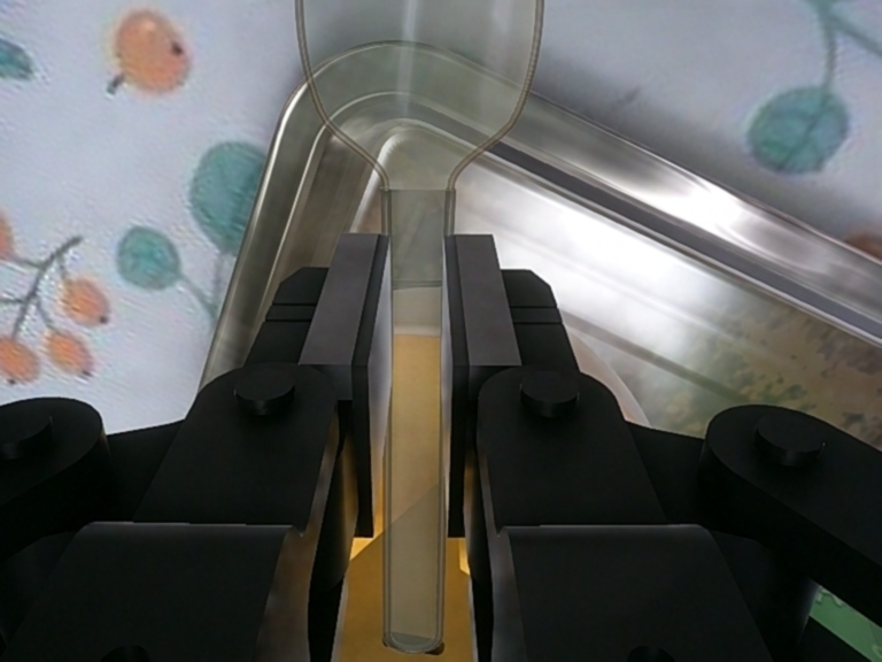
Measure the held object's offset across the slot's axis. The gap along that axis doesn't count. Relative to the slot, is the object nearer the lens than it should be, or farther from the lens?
Nearer

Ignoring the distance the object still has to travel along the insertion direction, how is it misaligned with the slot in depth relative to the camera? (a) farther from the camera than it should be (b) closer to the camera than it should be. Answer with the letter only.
b

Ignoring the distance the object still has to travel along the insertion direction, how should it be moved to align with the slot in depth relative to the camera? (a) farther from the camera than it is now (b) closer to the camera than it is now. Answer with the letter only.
a

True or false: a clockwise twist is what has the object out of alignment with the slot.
False

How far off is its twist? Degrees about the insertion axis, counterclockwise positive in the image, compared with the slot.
+12

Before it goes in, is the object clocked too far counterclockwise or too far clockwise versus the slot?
counterclockwise

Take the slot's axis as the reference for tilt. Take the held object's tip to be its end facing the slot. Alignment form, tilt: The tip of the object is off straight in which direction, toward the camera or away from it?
The tip is off straight by 4° toward the camera.
